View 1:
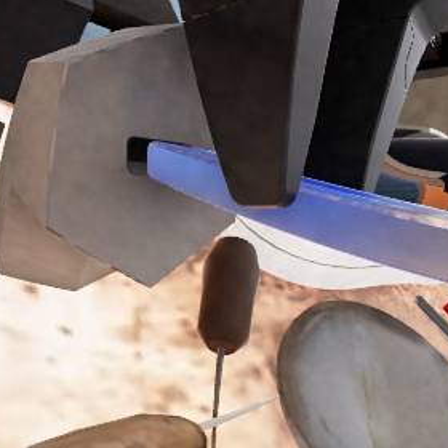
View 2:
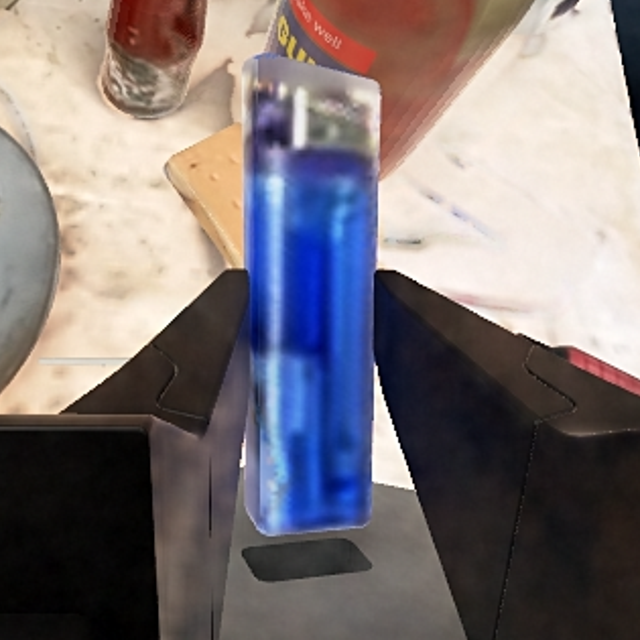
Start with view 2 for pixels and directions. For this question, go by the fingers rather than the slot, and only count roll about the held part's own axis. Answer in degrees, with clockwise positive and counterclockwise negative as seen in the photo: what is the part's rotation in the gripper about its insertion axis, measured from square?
-9°

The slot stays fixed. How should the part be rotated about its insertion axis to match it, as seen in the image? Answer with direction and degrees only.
counterclockwise 2 degrees

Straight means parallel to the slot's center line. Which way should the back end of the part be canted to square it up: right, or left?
It should be canted right.
